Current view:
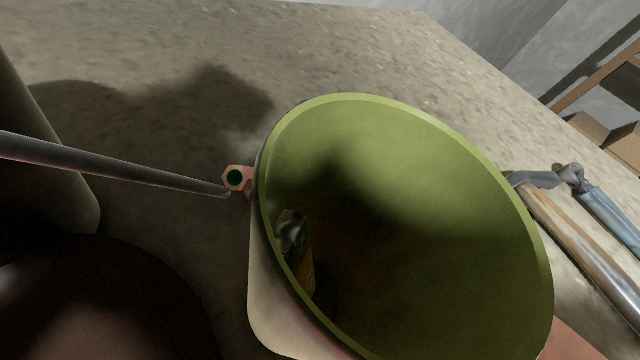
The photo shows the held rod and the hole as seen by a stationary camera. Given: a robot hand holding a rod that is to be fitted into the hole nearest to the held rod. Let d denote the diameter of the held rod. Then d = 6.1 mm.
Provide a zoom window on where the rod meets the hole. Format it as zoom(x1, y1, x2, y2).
zoom(180, 140, 280, 240)
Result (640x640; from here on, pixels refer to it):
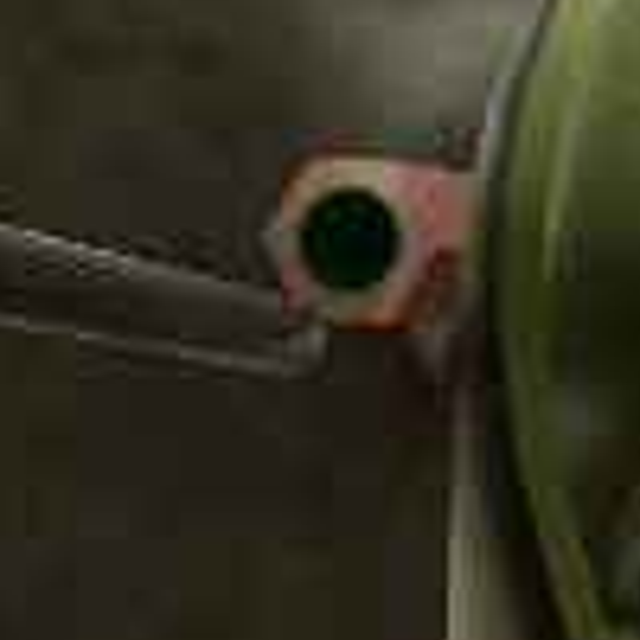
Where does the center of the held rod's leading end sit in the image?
(300, 339)
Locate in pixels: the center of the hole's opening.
(349, 240)
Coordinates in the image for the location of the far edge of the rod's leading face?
(269, 339)
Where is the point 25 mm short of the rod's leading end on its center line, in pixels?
(86, 292)
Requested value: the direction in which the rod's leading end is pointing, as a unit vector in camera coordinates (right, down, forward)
[0.26, 0.18, 0.95]
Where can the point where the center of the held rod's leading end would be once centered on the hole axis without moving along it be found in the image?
(338, 239)
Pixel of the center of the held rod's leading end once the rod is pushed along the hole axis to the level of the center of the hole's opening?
(311, 338)
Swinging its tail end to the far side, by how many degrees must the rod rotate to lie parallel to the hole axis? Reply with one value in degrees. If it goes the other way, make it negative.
-7.2
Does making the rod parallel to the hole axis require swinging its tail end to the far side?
No
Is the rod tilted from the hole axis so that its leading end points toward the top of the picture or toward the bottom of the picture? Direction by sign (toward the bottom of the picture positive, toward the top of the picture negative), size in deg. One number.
9.1
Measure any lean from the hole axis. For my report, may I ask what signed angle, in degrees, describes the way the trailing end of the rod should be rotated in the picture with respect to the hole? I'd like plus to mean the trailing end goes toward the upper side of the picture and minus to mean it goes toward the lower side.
-9.1°
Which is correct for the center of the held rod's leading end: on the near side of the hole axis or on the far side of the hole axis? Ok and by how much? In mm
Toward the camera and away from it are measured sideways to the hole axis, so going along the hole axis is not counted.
Far side, 3.4 mm
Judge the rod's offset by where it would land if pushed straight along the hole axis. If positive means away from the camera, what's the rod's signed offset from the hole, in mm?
+3.4 mm
